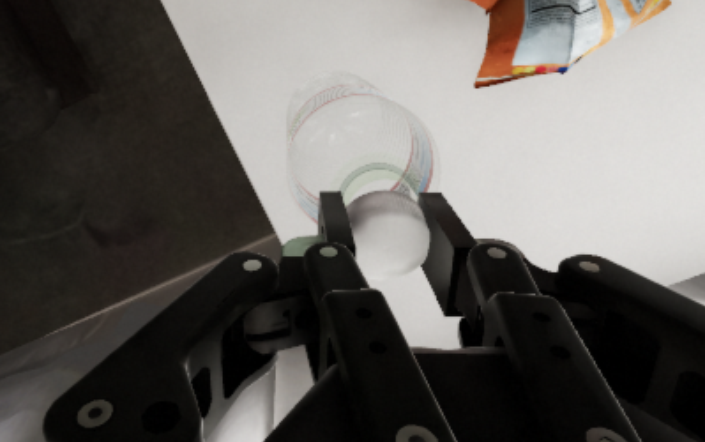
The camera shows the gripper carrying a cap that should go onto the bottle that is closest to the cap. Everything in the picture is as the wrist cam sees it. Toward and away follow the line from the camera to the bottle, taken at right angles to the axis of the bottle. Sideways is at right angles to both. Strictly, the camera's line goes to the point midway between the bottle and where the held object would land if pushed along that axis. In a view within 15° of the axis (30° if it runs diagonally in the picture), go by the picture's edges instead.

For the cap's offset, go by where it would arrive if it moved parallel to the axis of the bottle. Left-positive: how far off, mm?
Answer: 2.3 mm
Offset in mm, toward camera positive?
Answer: -1.7 mm
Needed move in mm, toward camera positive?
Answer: 1.7 mm
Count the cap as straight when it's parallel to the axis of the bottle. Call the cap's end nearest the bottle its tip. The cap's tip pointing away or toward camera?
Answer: toward
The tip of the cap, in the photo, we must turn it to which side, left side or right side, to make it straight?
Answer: left
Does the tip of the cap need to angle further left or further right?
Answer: Further left
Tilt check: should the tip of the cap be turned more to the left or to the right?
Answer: left
